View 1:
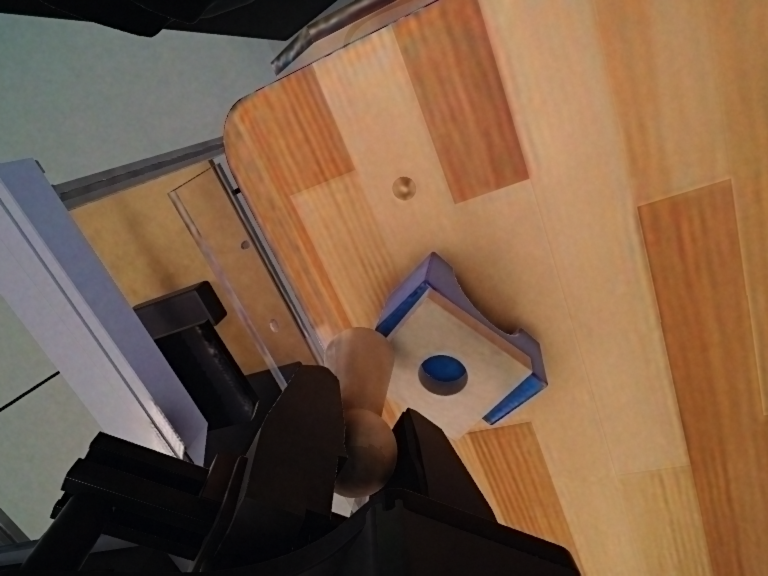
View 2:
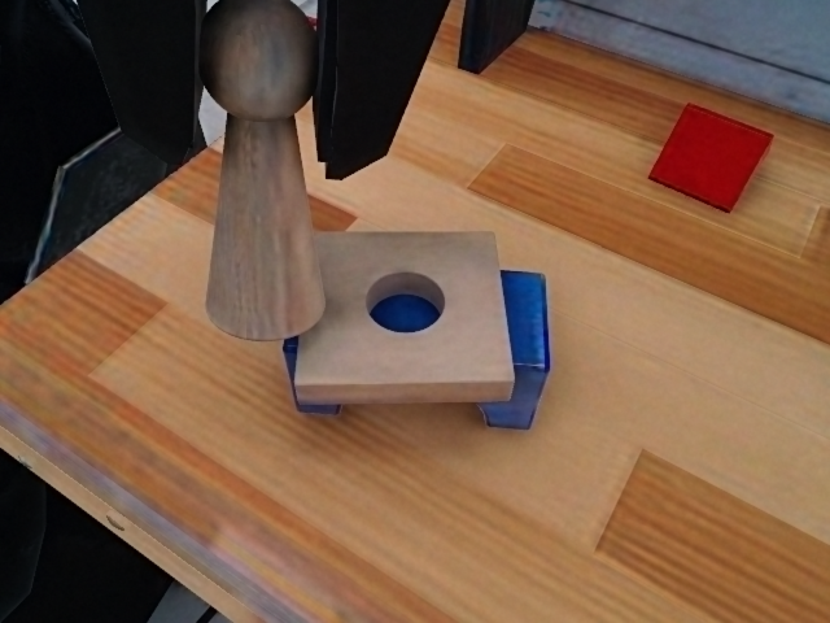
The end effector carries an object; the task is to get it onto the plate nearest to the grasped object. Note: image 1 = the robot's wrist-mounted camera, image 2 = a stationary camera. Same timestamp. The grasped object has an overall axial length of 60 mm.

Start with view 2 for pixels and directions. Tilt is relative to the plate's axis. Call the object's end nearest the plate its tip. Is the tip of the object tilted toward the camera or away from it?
toward

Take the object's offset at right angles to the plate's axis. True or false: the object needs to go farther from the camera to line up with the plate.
True

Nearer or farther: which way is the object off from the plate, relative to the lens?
Nearer

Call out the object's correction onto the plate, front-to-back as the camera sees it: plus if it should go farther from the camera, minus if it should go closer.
+4 mm

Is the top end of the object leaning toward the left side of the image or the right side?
Right side

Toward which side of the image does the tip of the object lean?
Left

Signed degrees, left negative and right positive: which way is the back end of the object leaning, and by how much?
+7°

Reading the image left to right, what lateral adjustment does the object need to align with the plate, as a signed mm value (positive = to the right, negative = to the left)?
+29 mm

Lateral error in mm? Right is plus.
-29 mm
